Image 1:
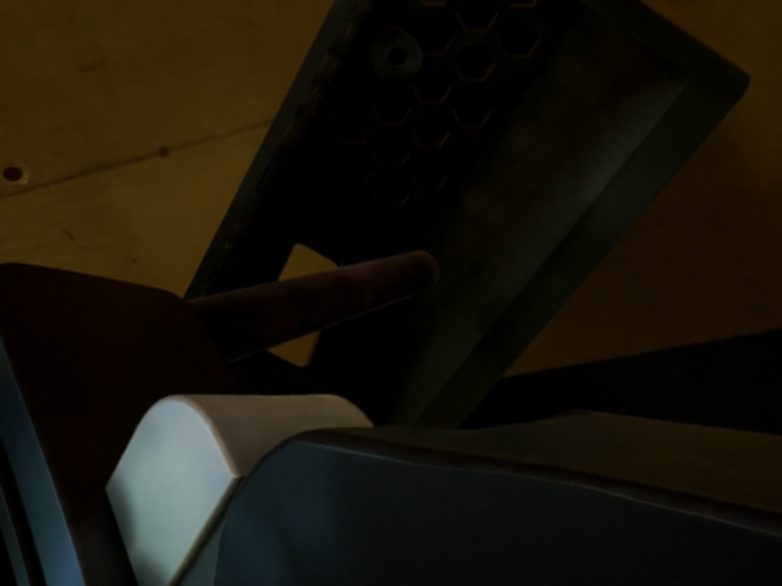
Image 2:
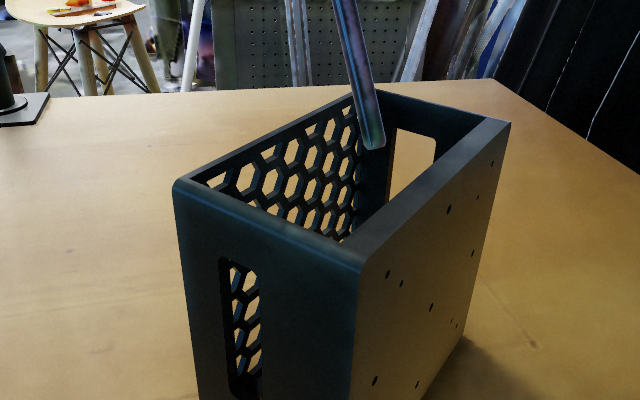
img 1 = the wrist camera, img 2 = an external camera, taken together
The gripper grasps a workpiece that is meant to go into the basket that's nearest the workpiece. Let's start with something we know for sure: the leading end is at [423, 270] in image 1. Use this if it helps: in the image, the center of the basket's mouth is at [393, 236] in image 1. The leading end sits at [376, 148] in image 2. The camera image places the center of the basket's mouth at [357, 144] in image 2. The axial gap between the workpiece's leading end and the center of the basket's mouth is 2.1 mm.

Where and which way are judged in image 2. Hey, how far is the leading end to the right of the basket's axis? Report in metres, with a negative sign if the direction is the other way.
0.0075
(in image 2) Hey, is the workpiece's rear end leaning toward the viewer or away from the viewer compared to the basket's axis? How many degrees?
21 deg away
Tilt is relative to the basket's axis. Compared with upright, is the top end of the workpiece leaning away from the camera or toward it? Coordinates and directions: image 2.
away
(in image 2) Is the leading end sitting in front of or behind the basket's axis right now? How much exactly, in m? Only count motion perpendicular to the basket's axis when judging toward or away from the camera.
0.0071 m in front
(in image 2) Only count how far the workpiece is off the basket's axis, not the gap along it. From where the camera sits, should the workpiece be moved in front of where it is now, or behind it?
behind
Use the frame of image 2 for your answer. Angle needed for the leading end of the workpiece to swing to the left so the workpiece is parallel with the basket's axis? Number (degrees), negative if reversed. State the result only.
17
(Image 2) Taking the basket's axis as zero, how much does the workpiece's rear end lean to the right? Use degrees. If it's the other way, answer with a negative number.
-17
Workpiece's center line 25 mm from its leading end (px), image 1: [380, 283]
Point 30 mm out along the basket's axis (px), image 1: [376, 305]
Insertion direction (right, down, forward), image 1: [0.11, -0.51, 0.86]
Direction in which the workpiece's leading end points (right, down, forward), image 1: [0.38, -0.13, 0.92]
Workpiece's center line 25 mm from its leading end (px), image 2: [362, 84]
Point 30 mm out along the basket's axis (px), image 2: [362, 71]
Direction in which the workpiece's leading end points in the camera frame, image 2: [0.23, 0.96, 0.14]
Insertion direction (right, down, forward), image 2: [-0.03, 0.86, 0.52]
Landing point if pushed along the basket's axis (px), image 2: [375, 153]
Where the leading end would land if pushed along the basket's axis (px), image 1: [424, 266]
